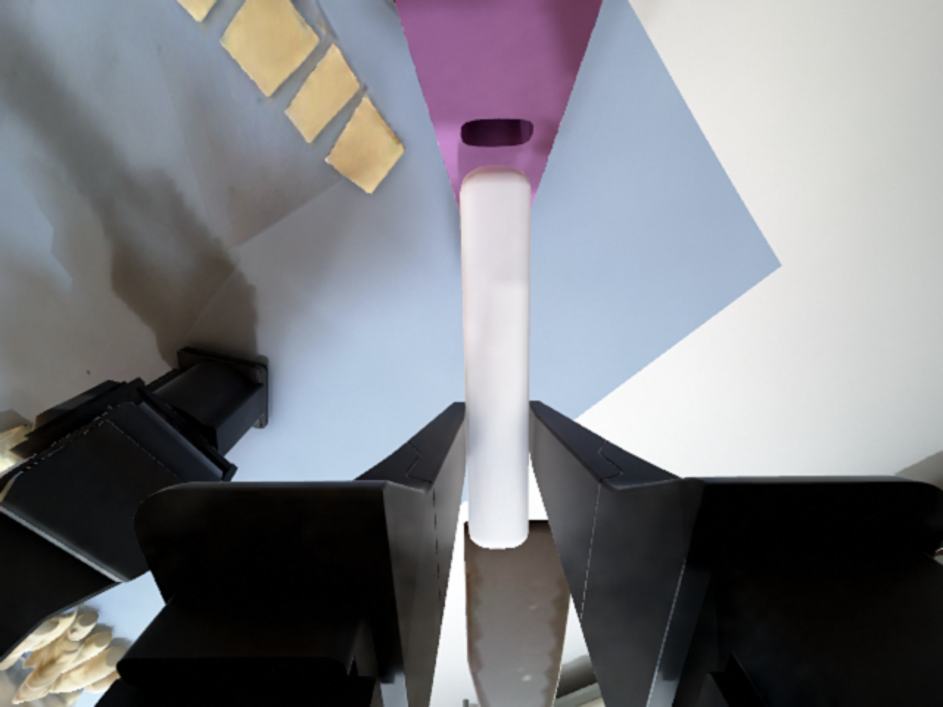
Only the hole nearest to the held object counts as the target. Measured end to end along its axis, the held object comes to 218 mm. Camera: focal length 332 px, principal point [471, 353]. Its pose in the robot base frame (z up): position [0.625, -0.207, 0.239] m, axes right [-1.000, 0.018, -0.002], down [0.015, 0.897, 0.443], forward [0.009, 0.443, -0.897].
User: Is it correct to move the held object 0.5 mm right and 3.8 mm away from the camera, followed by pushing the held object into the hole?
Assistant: No. Tilt the held object's rear end 3° towards the camera, pivoting on its leading end. Then make that move, and push it straight in.

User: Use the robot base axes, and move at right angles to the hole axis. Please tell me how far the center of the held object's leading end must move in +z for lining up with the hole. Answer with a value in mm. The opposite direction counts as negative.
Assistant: -3.6

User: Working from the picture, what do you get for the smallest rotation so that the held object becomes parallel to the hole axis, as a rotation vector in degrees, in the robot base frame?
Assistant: [3, 0, 0]

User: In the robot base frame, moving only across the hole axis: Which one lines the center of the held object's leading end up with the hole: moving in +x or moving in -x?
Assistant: -x

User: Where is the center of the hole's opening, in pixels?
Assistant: [496, 133]

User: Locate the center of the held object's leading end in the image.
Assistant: [494, 167]

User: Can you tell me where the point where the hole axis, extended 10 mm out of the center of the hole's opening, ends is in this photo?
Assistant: [496, 169]

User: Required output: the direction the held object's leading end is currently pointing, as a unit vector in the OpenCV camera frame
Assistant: [-0.02, -0.99, -0.16]

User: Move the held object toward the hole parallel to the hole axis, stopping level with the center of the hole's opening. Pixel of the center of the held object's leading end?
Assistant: [494, 126]

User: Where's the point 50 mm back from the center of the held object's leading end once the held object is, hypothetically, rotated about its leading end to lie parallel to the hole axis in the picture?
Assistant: [495, 343]
